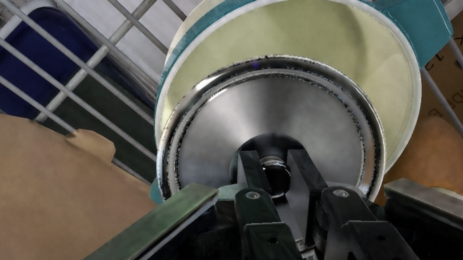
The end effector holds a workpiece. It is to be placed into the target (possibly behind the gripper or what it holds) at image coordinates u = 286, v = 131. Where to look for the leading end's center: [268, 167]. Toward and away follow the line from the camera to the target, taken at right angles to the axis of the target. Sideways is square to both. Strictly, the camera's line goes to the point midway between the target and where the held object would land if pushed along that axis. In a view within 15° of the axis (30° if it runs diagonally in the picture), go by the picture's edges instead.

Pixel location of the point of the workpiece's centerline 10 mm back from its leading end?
[272, 177]

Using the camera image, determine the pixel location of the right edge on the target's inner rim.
[416, 81]

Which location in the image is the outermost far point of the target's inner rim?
[316, 214]

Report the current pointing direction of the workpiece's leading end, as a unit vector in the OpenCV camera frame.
[0.02, -0.39, 0.92]

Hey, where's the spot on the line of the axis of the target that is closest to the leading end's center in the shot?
[297, 155]

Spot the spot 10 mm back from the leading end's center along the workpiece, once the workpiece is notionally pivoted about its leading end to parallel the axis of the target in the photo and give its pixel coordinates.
[273, 181]

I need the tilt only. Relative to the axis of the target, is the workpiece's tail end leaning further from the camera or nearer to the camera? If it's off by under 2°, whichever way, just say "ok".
Nearer
